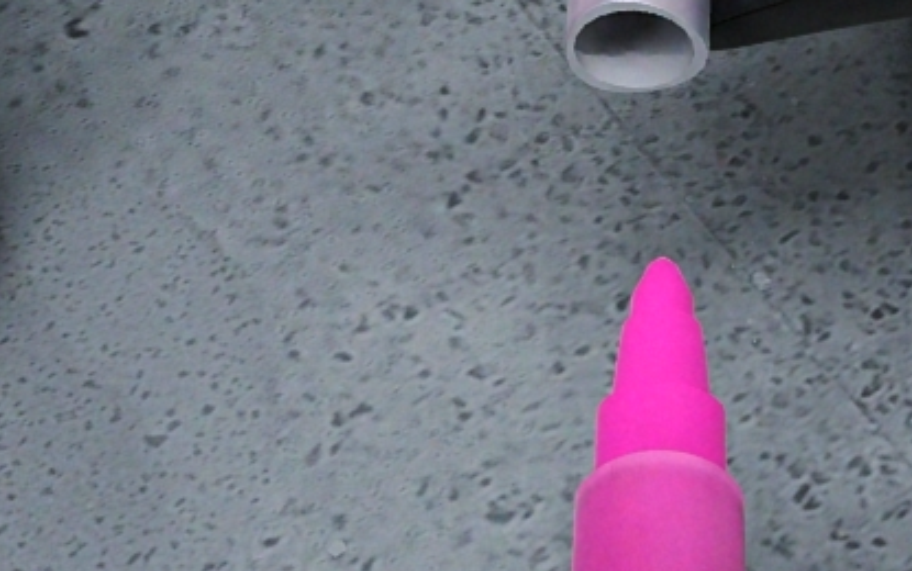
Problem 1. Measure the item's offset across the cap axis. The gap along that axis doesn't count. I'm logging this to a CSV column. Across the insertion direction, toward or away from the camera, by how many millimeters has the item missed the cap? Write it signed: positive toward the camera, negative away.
5.1
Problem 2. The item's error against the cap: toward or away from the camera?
Toward
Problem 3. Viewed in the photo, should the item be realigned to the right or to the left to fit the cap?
Left
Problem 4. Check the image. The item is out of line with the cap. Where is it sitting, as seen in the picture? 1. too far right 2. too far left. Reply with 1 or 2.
1
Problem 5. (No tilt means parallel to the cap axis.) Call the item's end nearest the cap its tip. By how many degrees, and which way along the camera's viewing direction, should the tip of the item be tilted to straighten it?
5° toward the camera
